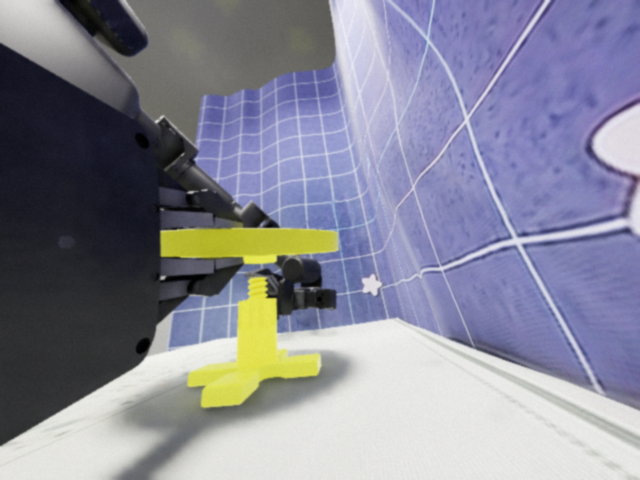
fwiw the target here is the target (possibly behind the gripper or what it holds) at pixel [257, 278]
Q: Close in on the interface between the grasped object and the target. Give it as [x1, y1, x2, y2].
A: [200, 210, 300, 310]
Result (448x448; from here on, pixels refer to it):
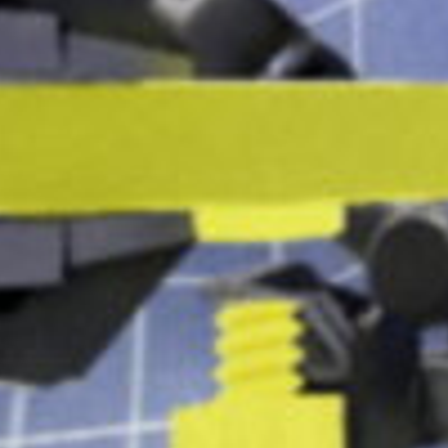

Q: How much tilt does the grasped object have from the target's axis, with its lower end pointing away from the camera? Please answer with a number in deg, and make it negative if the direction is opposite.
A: 19

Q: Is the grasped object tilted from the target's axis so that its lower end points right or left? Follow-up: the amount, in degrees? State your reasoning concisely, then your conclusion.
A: Lower end at (265, 234)
30 mm back along its center line: (264, 124)
If it were straight, that would be at (265, 131)
The difference has a component of 1.5 px left
At about 3.76 px/mm, that's 1.5 / 3.76 = 0.4 mm
Its top leans asin(0.4 / 30) = 1° that way, so its lower end points right
Answer: 1 degree right

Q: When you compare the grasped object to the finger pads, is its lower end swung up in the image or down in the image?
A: Down

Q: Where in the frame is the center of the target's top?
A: (259, 308)

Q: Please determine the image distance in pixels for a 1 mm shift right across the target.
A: 4.0

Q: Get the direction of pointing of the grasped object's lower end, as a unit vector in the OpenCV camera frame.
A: [0.02, 1.00, -0.02]

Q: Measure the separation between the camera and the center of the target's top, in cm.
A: 24.6 cm

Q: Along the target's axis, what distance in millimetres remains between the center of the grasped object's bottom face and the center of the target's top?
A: 20.0 mm

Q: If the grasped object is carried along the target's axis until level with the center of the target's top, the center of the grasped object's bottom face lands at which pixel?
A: (265, 308)
